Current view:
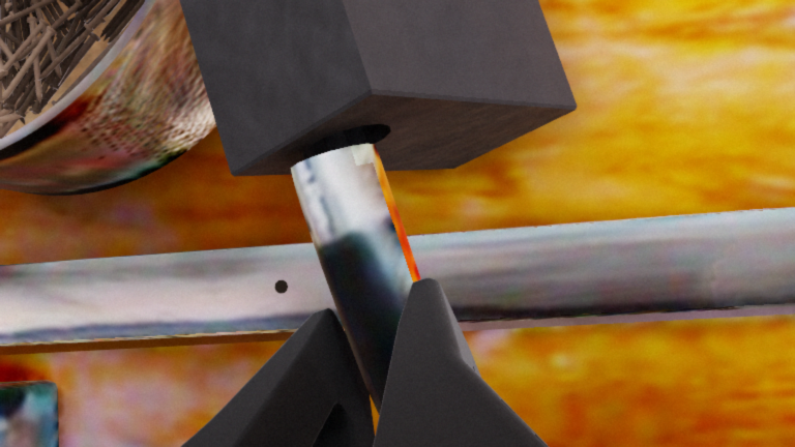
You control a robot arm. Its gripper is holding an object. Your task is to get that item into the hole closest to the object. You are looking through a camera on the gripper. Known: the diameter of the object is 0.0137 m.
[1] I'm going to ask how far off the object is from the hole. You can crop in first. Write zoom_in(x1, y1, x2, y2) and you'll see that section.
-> zoom_in(80, 20, 410, 350)
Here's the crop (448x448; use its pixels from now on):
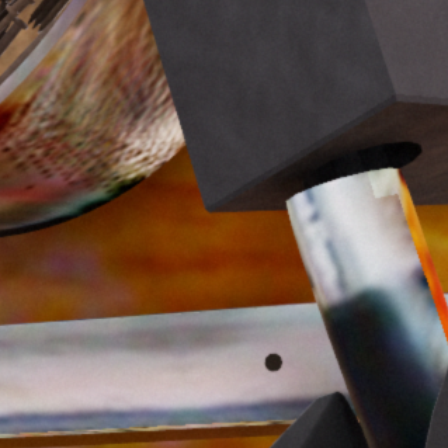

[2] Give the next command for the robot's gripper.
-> Swing the object's tail end 5 deg toward the camera, pivoting on its leading end. Shift the object 2.7 mm right and 3.7 mm away from the camera. Then guide it straight in.
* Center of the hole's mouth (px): [362, 167]
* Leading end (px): [343, 184]
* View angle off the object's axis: 81 deg
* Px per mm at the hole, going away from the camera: 2.3
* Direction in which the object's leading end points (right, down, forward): [-0.31, -0.95, 0.06]
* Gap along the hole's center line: 2.2 mm
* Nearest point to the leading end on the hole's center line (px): [368, 185]
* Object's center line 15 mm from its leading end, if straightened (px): [383, 313]
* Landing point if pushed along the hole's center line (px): [337, 166]
